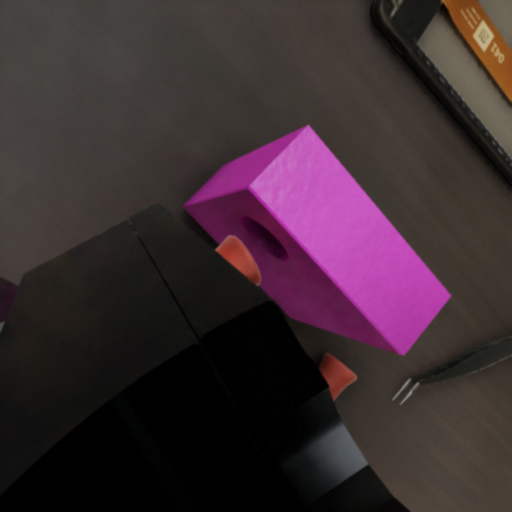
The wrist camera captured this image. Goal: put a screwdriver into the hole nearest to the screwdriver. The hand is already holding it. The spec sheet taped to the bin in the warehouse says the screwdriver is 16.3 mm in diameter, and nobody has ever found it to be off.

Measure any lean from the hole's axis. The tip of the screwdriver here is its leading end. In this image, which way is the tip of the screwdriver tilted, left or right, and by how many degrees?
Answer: Right, 15.6 degrees

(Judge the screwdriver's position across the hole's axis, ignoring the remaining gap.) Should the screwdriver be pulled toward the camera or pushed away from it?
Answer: pulled

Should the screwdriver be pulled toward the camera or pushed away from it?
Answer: pulled
